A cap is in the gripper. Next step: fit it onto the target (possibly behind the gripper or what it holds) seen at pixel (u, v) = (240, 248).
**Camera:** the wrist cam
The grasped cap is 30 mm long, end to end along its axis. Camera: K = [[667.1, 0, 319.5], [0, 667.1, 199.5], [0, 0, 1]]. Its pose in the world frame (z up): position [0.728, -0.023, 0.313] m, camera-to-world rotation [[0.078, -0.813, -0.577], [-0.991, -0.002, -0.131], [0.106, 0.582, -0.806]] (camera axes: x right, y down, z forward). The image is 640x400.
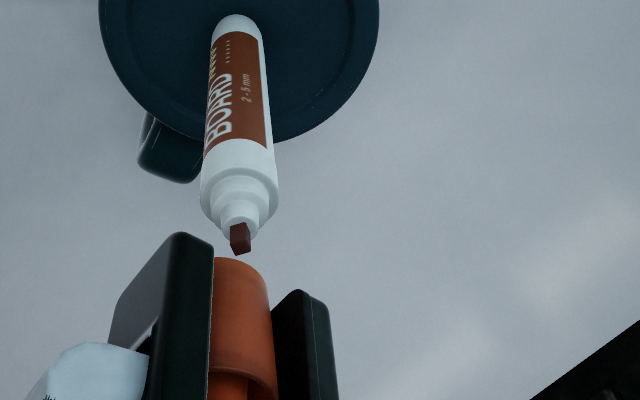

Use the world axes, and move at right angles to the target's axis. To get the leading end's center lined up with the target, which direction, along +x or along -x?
-x

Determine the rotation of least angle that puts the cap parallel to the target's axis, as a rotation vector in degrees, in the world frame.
[0, -1, 0]

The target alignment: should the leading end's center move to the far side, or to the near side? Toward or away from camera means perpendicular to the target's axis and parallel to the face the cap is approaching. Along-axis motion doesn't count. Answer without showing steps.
far side
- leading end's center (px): (217, 294)
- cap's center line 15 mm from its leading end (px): (216, 356)
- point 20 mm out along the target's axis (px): (241, 319)
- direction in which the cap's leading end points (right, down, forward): [-0.11, -0.57, 0.81]
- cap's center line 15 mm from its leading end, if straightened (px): (216, 357)
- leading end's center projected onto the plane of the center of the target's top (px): (219, 240)
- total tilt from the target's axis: 1°
